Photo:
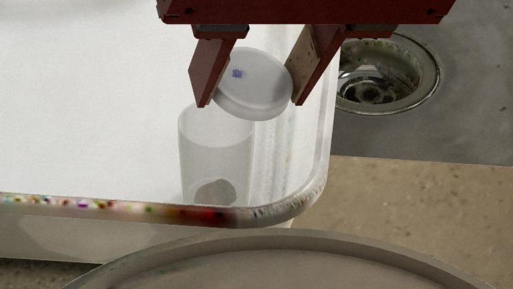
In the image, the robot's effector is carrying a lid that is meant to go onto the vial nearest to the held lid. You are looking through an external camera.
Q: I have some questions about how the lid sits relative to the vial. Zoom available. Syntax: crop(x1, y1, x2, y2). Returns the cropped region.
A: crop(110, 0, 360, 250)
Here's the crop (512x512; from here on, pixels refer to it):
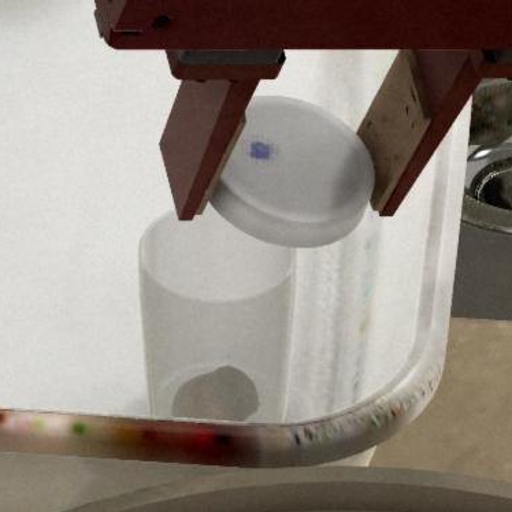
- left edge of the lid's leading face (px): (195, 165)
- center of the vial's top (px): (217, 249)

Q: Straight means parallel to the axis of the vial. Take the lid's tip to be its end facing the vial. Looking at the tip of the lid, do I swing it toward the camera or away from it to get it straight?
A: Toward

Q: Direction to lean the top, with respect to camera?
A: Away from the camera.
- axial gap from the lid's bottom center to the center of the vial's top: 17.4 mm

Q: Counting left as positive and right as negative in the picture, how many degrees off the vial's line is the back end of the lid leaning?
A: -15°

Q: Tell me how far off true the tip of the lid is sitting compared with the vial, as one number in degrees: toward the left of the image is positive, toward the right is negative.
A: 15°

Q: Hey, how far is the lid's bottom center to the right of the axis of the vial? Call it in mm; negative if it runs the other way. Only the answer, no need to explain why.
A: +15.5

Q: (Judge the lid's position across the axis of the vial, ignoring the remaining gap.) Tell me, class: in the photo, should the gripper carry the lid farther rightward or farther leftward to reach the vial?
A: It should carry it farther leftward.
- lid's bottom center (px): (281, 182)

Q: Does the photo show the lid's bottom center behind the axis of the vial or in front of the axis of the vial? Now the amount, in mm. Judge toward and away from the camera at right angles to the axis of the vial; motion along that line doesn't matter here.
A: behind, 5.3 mm
